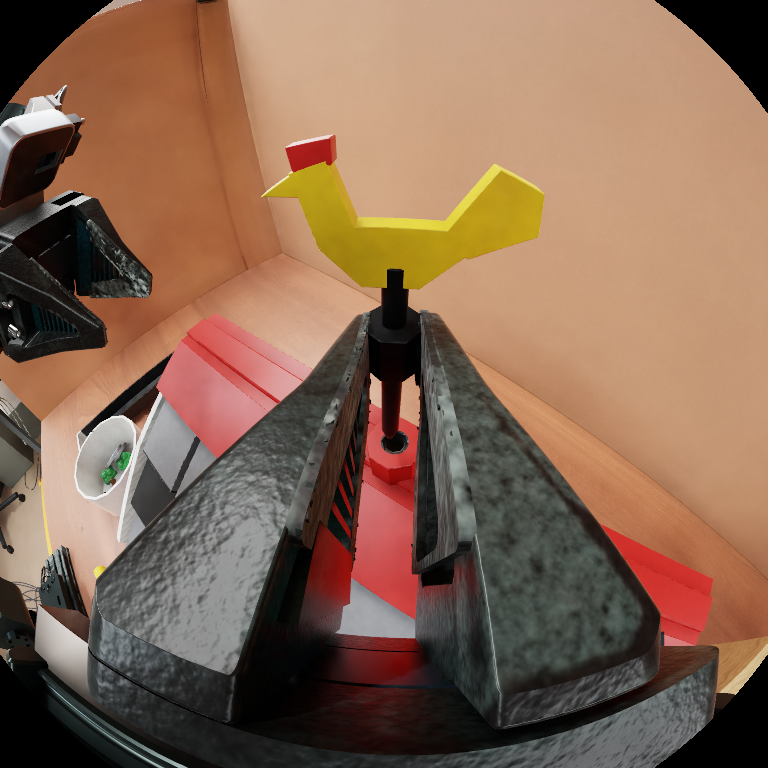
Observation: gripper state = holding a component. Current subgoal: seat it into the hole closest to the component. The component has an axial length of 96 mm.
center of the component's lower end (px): [389, 436]
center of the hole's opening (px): [394, 442]
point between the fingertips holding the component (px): [393, 334]
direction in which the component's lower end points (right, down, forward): [0.00, 0.62, 0.78]
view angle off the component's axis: 29°
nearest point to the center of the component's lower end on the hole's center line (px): [394, 431]
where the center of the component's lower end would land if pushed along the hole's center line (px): [390, 446]
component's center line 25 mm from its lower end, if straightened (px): [386, 394]
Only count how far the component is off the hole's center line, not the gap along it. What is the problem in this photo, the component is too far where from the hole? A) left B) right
A
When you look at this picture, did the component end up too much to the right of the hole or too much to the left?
left
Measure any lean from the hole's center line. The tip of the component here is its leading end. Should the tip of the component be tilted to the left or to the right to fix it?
The tip should be tilted to the right.
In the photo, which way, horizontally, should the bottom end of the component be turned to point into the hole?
Right
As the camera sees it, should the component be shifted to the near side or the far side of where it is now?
the far side
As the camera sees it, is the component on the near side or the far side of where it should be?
the near side
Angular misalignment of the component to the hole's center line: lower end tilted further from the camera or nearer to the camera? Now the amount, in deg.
further, 1°
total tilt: 4°
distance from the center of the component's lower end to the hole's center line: 2 mm
